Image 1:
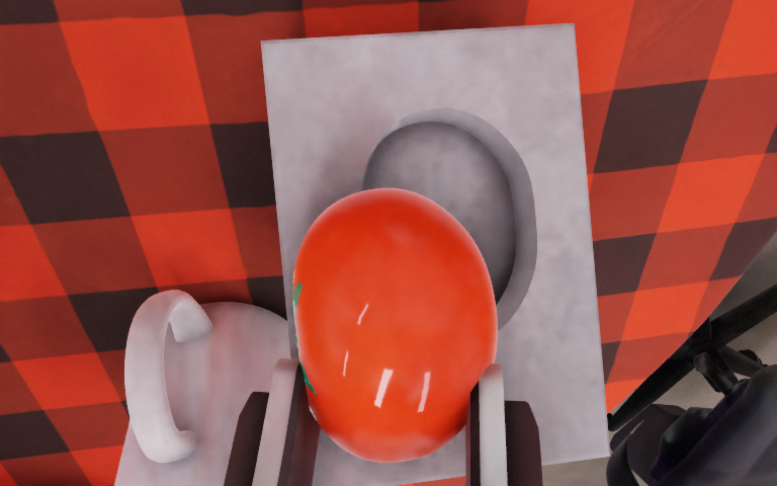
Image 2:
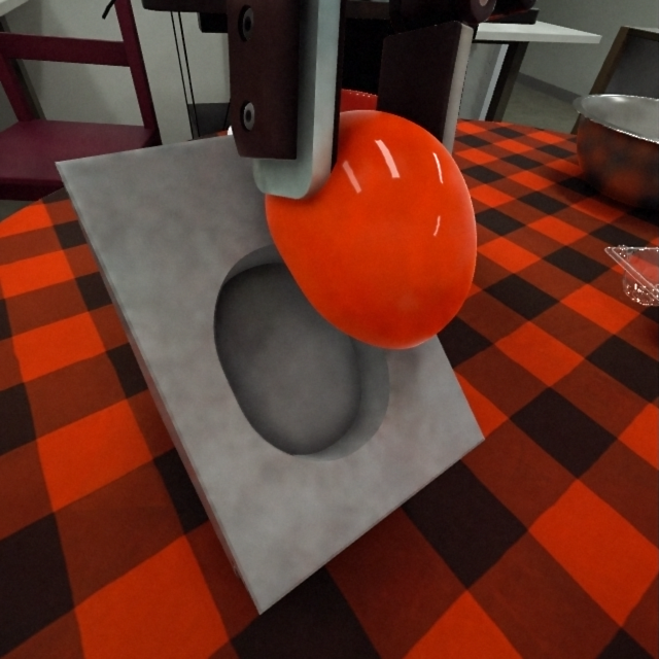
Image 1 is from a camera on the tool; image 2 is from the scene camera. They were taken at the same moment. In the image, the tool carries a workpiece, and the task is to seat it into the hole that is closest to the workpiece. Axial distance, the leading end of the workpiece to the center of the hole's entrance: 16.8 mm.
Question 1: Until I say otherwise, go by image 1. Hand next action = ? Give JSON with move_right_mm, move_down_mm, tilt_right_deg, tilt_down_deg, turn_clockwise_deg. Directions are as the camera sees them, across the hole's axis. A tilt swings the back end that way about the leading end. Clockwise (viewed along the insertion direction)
{"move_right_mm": 16.7, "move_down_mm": -21.1, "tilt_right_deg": 2, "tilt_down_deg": -9, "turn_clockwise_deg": 0}
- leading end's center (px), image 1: (393, 319)
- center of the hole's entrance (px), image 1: (449, 228)
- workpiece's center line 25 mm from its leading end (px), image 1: (403, 358)
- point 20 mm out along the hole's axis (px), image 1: (468, 227)
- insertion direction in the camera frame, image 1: [-0.10, -0.01, 0.99]
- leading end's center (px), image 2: (359, 243)
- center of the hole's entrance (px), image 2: (307, 349)
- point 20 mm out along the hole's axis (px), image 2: (338, 336)
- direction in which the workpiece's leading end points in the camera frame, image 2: [-0.37, 0.34, 0.86]
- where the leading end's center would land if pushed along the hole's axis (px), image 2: (332, 265)
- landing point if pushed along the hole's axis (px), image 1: (385, 310)
